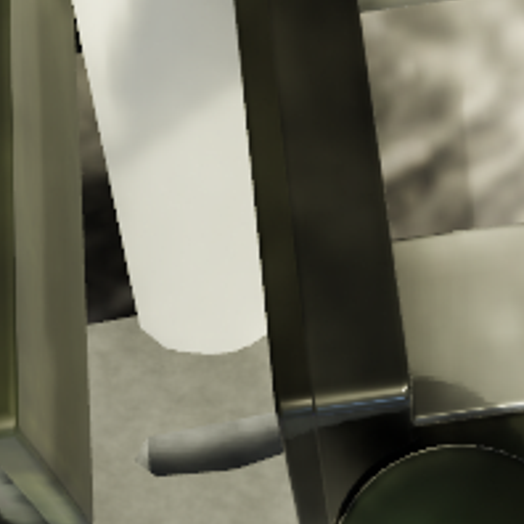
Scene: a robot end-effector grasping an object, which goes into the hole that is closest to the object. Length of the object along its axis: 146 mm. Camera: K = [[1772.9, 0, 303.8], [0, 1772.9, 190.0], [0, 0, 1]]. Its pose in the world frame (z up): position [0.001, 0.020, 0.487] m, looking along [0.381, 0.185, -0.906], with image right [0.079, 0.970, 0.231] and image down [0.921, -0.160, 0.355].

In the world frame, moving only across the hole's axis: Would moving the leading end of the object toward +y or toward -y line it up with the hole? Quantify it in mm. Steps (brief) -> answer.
Move to the right ≈ -0.4 mm, along [0.12, 0.97, 0.20]
Move away from the viewer ≈ 0.0 mm, along [-0.55, 0.24, -0.80]
y: -0.4 × 0.97 + 0.0 × 0.24 = -0.4 mm
=> 0.4 mm -y
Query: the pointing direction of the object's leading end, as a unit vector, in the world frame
[0.87, 0.15, -0.46]
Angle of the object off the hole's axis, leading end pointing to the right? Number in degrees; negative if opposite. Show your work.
Leading end at [232, 343]
30 mm back along its center line: [172, 99]
If it were straight, that would be at [238, 125]
The difference has a component of 67.2 px to the left
At about 14.93 px/mm, that's 67.2 / 14.93 = 4.5 mm
Its back end leans asin(4.5 / 30) = 9° that way, so its leading end points to the right
=> +9
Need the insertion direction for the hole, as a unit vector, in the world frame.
[0.82, 0.02, -0.57]
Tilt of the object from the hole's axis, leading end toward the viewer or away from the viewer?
toward
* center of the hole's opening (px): [224, 446]
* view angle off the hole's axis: 26°
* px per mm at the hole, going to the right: 11.2
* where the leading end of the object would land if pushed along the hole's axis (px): [229, 446]
